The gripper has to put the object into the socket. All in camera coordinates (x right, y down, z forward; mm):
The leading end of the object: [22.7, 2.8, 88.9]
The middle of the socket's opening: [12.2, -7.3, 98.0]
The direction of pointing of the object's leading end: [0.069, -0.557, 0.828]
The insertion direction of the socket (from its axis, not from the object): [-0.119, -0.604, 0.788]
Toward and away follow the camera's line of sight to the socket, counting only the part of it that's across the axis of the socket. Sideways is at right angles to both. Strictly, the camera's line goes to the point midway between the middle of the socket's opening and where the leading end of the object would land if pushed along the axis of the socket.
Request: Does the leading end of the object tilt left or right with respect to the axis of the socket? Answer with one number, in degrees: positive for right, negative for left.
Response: 8
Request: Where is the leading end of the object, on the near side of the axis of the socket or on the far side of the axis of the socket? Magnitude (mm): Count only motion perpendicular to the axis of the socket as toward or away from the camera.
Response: Far side, 6 mm
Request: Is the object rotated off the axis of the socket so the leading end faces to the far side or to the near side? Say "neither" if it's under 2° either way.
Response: Far side
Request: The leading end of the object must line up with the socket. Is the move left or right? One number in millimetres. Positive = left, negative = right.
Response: 7
